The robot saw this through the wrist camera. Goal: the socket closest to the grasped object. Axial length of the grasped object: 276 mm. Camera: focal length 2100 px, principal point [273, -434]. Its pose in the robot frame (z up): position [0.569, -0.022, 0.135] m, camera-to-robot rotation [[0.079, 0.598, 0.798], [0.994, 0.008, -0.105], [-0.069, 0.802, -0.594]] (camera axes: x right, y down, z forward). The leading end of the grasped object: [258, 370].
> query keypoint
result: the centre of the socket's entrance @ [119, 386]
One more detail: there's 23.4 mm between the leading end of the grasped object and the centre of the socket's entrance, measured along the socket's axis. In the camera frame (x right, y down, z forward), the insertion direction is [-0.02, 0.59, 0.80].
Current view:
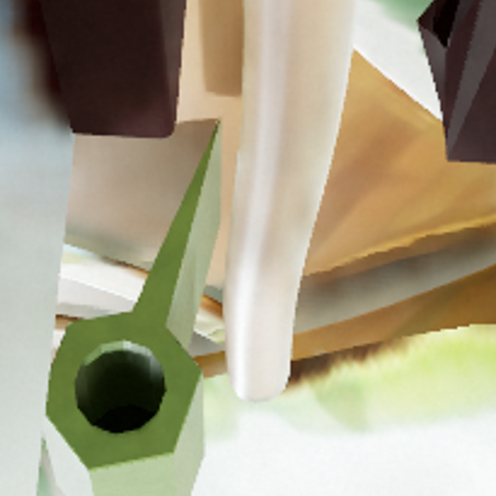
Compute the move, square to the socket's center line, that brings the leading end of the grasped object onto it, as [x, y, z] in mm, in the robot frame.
[-2.1, -21.2, -2.5]
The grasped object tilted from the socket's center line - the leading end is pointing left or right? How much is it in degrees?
0°
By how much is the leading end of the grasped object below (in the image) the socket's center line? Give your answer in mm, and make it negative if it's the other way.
+4.0
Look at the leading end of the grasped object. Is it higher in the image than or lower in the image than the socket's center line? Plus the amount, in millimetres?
Lower, 4.0 mm
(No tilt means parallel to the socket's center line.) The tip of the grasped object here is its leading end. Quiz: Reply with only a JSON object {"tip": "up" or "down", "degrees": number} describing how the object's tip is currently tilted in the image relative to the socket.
{"tip": "up", "degrees": 6}
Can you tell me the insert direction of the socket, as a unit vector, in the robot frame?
[0.99, -0.10, 0.00]
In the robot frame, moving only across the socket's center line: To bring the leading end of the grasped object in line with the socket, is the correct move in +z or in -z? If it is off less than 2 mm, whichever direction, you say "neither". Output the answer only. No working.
-z
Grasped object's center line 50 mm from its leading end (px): [263, 297]
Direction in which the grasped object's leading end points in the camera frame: [-0.02, 0.51, 0.86]
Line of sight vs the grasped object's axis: 10°
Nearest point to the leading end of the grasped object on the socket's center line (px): [113, 341]
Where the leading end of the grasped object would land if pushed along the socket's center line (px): [256, 414]
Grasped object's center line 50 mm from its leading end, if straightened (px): [264, 256]
